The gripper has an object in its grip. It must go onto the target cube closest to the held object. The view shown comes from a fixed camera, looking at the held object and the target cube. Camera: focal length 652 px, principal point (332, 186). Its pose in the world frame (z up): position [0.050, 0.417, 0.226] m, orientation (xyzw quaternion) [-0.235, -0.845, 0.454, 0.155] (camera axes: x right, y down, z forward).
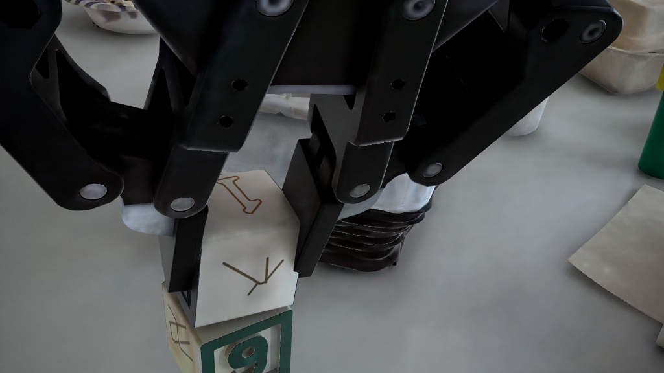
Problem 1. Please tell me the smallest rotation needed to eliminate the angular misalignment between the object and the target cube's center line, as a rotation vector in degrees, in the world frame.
[1, 6, 0]

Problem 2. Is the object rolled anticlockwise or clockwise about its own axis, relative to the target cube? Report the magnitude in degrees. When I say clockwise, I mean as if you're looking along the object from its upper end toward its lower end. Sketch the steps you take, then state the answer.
Across its lower end, its midline runs from (176, 296) to (272, 275)
Matched to the target cube, that would run from (177, 298) to (270, 273)
So it's rolled about 4° clockwise
Answer: clockwise, 4 deg

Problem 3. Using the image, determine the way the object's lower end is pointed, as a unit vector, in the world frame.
[0.11, -0.01, -0.99]

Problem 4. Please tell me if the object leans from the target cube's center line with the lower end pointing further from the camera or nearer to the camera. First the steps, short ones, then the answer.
If it were straight, the object would be seen about 49° from end-on
It's seen about 51° from end-on
Its upper end leans 51 - 49 = 2° further from the camera, so its lower end points nearer to the camera
Answer: nearer

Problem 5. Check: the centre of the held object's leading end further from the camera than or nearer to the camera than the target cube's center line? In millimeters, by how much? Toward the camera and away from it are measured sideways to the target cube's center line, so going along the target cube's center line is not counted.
further, 0.1 mm

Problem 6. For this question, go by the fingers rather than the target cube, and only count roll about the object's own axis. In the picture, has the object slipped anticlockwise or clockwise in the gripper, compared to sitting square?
anticlockwise

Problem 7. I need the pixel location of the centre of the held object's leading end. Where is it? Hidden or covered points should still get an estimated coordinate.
(226, 285)

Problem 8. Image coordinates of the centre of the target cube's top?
(226, 294)

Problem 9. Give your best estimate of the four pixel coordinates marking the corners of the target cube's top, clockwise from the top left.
(160, 281), (248, 252), (293, 308), (200, 345)

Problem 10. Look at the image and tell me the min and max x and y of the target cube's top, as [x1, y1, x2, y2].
[160, 252, 293, 345]

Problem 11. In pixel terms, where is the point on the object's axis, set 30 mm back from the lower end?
(233, 200)

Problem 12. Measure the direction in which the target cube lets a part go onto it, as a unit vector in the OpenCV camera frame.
[-0.05, 0.84, 0.54]

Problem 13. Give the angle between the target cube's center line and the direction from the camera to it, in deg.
48 deg

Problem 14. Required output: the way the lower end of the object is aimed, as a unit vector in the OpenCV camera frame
[-0.15, 0.86, 0.49]

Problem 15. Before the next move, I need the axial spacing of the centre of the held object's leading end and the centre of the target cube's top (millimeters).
3.6 mm

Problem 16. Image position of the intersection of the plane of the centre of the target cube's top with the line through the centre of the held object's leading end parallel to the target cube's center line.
(226, 294)
